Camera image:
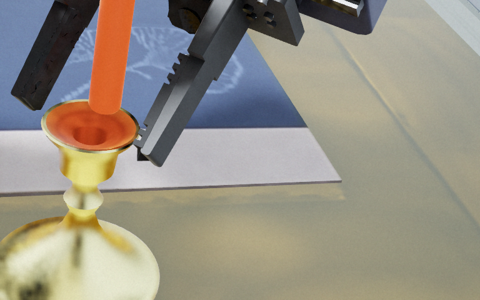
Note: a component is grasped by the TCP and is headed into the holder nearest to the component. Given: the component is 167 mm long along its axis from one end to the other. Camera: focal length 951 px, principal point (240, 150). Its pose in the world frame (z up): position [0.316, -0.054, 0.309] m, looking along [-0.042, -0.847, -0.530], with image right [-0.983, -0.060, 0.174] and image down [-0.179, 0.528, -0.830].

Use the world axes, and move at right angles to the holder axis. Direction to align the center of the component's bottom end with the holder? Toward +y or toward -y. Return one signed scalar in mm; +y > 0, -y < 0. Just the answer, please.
+3.5
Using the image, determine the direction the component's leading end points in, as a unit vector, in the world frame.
[0.02, -0.06, -1.00]
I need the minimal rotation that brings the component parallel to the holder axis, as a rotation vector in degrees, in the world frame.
[3, 1, 0]
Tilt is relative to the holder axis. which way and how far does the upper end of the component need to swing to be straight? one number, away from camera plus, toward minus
+3.4°
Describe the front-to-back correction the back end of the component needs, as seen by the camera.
Leaning away from the camera
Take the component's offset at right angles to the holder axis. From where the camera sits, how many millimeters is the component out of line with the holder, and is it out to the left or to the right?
3.8 mm, to the right
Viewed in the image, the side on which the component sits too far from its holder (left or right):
Right
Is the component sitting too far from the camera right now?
Yes
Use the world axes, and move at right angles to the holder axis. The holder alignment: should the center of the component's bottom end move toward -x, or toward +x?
+x
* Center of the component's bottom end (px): (104, 106)
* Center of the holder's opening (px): (91, 124)
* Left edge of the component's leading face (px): (88, 104)
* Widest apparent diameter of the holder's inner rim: 87 px
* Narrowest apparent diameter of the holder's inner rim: 45 px
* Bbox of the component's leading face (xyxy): [88, 97, 120, 115]
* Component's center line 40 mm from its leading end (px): (116, 7)
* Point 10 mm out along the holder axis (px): (94, 100)
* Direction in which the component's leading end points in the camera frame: [-0.18, 0.79, 0.58]
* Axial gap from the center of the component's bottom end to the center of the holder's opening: 6.2 mm
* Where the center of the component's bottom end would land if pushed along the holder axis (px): (102, 120)
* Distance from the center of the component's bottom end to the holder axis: 4.9 mm
